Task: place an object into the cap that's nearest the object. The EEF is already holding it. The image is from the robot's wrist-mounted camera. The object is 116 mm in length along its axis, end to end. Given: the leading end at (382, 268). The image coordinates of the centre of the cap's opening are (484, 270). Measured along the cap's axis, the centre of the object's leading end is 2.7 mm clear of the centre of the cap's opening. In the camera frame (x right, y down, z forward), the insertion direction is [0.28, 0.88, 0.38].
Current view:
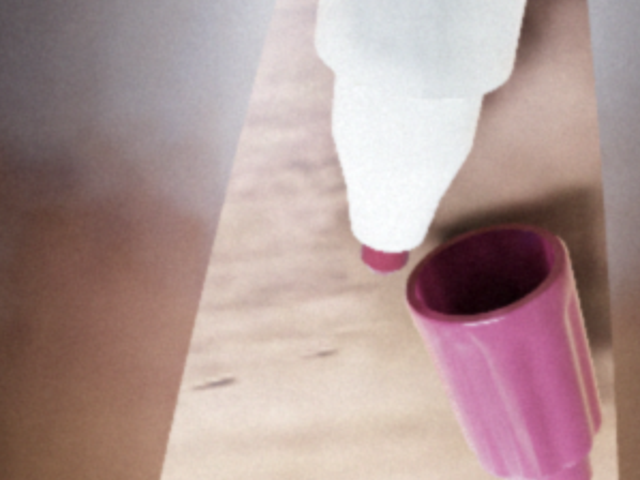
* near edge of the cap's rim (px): (501, 308)
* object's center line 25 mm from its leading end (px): (415, 43)
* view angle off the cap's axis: 57.1 deg
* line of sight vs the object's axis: 50.9 deg
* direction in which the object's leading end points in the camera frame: [-0.13, 0.87, 0.48]
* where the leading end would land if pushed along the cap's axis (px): (390, 289)
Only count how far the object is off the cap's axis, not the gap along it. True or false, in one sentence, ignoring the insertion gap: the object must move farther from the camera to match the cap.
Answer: False, it must not move farther from the camera.
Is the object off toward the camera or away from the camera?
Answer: away from the camera
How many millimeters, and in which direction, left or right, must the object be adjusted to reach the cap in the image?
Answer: 9.5 mm, right
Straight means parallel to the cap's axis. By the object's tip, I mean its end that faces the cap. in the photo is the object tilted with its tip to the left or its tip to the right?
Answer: left
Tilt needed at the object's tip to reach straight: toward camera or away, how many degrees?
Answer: Toward, 10.8°
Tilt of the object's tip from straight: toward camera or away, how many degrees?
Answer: Away, 10.8°
